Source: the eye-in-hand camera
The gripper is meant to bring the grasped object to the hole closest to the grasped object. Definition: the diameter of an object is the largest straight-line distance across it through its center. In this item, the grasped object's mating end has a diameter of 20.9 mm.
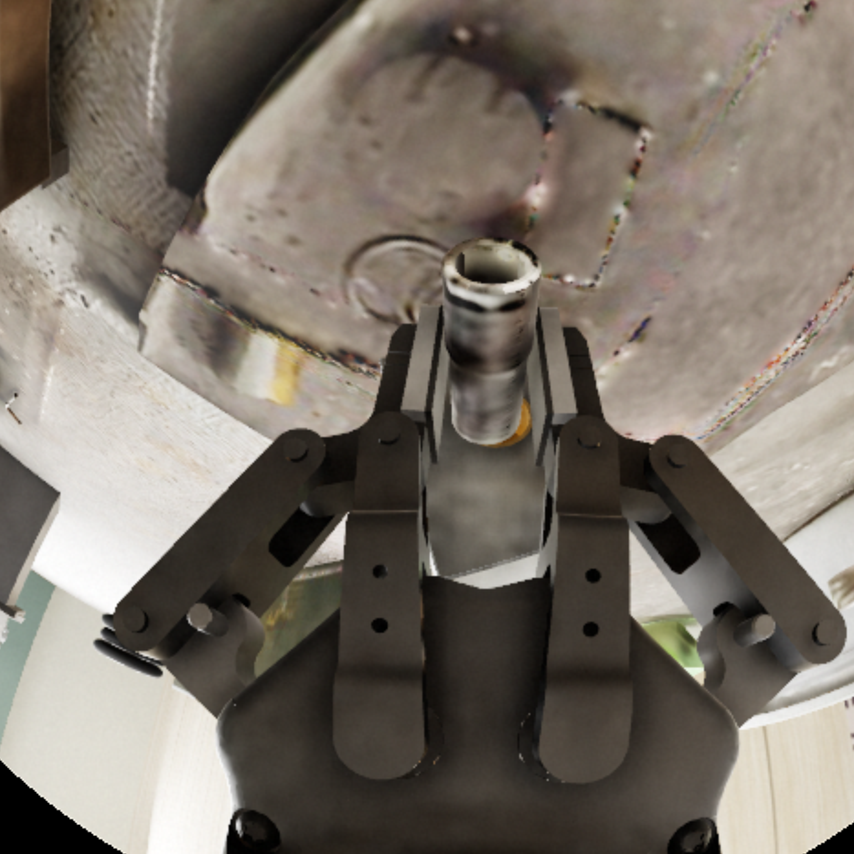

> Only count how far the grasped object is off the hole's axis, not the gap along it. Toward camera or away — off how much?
5.0 mm toward the camera.
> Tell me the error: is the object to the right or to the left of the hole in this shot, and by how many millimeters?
To the left, 2.9 millimeters
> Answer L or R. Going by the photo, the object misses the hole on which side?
L
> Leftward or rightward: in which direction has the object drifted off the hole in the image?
Leftward
